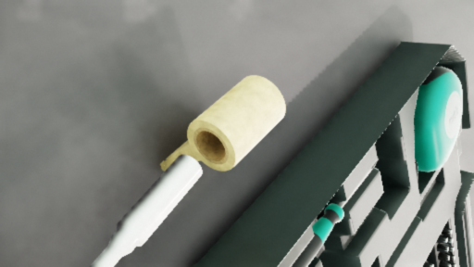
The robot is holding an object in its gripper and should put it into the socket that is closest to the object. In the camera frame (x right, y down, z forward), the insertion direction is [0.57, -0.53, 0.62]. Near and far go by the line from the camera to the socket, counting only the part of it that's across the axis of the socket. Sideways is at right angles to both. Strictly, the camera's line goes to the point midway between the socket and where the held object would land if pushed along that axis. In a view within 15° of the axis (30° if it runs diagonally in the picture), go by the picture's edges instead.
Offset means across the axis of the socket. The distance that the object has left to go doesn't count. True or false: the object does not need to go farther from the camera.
True

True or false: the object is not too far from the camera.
False

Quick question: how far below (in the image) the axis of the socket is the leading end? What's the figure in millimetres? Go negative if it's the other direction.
+0.2

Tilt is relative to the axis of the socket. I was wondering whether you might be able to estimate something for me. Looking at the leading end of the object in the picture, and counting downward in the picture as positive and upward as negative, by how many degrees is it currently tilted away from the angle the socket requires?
-6°

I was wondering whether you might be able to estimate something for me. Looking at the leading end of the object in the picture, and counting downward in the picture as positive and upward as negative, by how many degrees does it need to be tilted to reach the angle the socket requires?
+6°

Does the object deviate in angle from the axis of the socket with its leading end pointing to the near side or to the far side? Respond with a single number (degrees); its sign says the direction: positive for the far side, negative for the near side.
0

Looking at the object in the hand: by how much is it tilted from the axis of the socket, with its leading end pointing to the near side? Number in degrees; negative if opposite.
0
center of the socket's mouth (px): [210, 146]
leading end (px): [189, 165]
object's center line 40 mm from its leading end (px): [112, 253]
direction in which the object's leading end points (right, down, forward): [0.50, -0.60, 0.62]
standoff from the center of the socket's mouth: 9.8 mm
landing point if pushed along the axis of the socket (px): [207, 149]
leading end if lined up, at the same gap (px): [192, 162]
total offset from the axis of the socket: 2.7 mm
